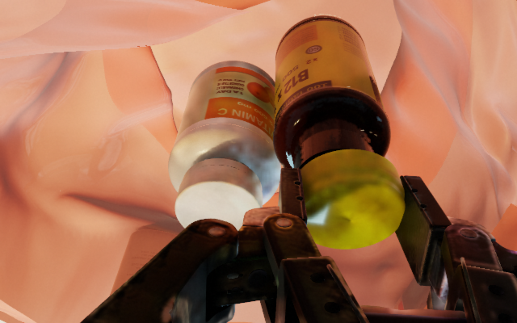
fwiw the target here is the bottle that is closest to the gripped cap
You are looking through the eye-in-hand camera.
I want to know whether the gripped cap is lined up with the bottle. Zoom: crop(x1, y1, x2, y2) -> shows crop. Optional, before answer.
crop(240, 110, 440, 310)
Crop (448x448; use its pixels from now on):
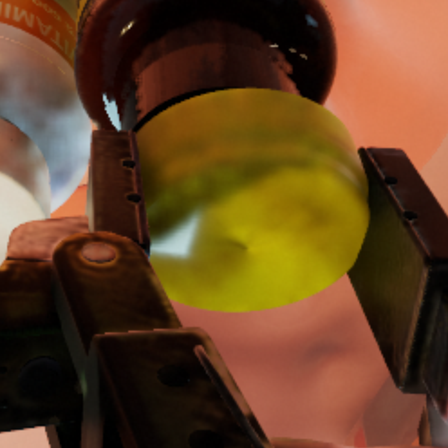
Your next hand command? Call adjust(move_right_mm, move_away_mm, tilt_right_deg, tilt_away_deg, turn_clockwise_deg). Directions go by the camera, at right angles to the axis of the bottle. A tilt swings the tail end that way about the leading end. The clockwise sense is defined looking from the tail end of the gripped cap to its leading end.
adjust(-2.8, -0.7, 0, -4, 0)
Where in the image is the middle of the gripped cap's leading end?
(236, 176)
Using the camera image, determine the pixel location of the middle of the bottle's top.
(216, 162)
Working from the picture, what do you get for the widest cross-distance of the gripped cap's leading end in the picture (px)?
242 px
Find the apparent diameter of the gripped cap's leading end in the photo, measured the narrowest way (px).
161 px
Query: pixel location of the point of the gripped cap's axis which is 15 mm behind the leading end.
(246, 245)
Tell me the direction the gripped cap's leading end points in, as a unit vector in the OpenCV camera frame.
[0.03, -0.69, 0.72]
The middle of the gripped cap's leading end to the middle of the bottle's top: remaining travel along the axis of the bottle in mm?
3 mm
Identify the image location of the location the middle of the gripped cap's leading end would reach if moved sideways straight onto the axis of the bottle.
(218, 175)
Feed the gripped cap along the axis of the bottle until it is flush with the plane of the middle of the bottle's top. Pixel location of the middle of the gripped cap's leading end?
(234, 163)
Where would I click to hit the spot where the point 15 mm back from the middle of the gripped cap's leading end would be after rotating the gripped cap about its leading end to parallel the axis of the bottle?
(245, 241)
